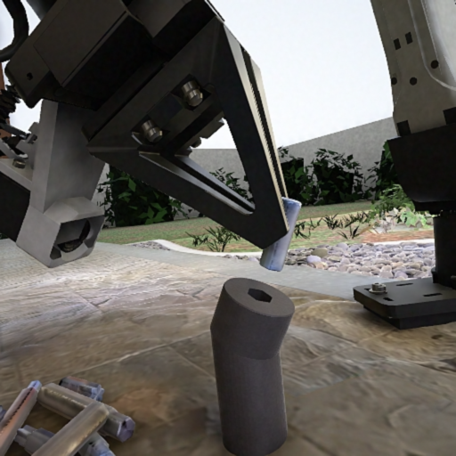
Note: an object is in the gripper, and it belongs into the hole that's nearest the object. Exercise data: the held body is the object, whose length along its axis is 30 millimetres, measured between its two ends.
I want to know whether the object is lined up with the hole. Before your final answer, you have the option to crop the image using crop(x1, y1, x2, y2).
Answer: crop(170, 140, 360, 330)
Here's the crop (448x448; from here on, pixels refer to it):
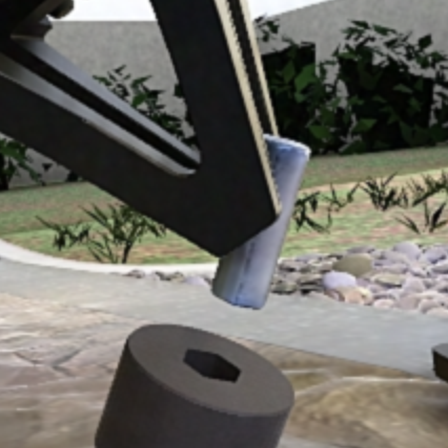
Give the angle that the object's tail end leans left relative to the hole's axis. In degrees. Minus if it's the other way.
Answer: 4
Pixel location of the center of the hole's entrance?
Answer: [211, 365]
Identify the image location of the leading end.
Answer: [237, 299]
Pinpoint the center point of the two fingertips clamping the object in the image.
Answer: [254, 232]
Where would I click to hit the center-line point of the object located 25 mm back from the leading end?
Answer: [275, 167]
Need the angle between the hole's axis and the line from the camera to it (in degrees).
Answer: 67°
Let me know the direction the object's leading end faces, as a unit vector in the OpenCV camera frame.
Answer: [-0.24, 0.95, 0.21]
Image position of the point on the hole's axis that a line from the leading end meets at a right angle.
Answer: [235, 297]
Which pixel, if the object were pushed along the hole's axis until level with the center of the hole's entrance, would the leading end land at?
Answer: [213, 366]
